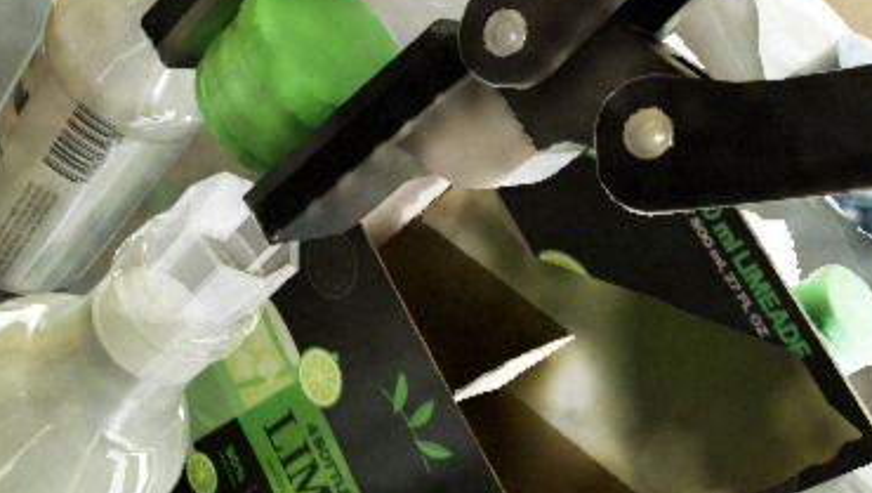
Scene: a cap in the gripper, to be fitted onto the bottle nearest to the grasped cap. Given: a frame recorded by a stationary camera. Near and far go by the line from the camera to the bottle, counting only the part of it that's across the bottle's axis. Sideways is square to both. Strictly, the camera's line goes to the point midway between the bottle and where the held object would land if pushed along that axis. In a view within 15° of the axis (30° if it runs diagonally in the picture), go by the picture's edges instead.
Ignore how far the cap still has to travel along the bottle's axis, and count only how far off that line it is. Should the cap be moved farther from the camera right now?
No
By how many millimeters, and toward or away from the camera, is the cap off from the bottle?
7.6 mm away from the camera.
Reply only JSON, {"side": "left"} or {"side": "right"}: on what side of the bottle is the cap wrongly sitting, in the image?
{"side": "left"}
